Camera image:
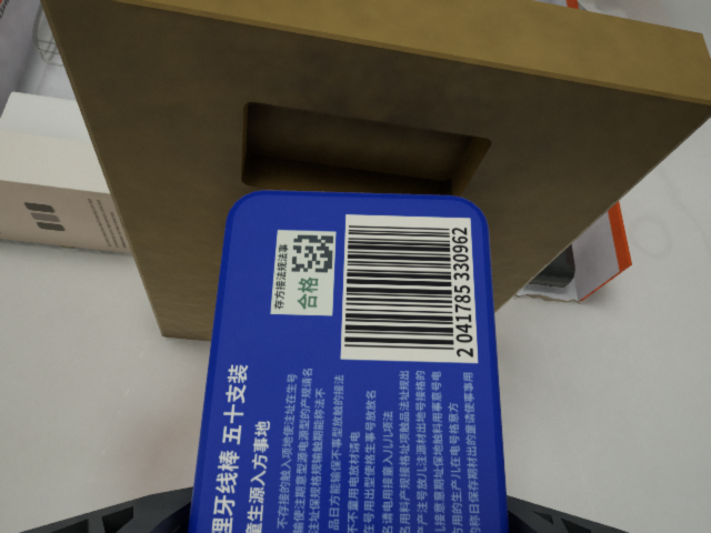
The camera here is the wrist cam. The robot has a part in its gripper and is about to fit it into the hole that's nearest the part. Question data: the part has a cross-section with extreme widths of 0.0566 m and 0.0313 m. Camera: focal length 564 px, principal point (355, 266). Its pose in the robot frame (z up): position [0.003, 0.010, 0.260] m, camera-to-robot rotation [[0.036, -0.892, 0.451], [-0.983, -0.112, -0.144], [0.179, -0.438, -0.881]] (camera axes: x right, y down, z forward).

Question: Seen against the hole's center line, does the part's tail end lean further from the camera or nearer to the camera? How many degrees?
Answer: 5.4° further
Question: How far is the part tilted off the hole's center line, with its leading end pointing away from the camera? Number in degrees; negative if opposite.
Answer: -5.4
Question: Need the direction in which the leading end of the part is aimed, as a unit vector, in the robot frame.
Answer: [1.00, 0.03, 0.09]
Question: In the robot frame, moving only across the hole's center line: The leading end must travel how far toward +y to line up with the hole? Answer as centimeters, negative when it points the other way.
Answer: 0.06
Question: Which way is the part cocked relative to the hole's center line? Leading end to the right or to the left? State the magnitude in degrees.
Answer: 0.6° left
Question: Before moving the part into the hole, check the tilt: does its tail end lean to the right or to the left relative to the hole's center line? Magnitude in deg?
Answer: 0.6° right
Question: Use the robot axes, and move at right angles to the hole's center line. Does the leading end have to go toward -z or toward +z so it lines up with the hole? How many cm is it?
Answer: 0.34 cm +z
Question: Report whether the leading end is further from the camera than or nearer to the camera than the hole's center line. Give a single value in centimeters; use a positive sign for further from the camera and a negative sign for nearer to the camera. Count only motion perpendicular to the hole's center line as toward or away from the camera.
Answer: 0.35
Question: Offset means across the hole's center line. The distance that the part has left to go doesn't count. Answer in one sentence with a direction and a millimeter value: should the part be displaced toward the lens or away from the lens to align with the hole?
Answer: It should be displaced 3.5 mm toward the lens.
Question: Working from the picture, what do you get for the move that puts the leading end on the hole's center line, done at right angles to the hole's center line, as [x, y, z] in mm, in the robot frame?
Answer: [0.0, 0.6, 3.4]
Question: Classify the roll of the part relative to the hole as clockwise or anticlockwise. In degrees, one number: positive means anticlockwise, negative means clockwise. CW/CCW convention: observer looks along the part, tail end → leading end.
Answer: 9.7
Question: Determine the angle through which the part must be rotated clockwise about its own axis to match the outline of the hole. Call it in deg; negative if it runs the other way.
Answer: 9.7
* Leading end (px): (357, 219)
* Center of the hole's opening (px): (359, 164)
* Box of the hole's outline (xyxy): [241, 100, 496, 212]
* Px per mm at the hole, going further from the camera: 2.5
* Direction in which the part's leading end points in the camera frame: [0.03, -0.93, 0.37]
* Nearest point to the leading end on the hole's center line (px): (357, 212)
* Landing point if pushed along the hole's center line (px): (359, 172)
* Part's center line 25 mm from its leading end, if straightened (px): (353, 317)
